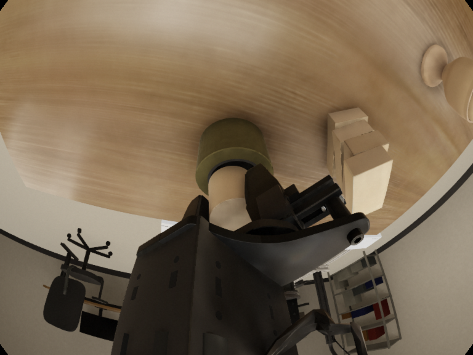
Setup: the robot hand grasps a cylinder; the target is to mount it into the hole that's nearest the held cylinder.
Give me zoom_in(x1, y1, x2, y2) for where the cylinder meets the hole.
zoom_in(180, 140, 290, 250)
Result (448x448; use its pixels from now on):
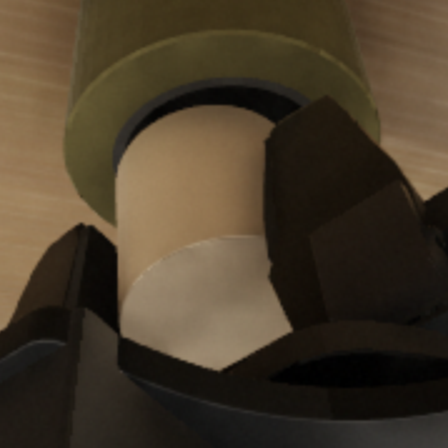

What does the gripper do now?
Tilt the cylinder's back end 3 degrees left and 12 degrees away from the camera, pivoting on its leading end. Move the cylinder 2.9 mm right. Then slide it straight in.
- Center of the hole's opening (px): [223, 158]
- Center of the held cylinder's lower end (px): [206, 179]
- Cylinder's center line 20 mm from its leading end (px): [220, 264]
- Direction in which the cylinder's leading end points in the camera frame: [-0.12, -0.57, 0.82]
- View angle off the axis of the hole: 47 degrees
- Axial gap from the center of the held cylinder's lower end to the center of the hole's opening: 4.2 mm
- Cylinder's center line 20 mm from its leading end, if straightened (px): [213, 283]
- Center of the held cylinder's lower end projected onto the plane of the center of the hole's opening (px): [205, 160]
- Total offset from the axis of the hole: 2.9 mm
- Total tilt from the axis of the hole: 12 degrees
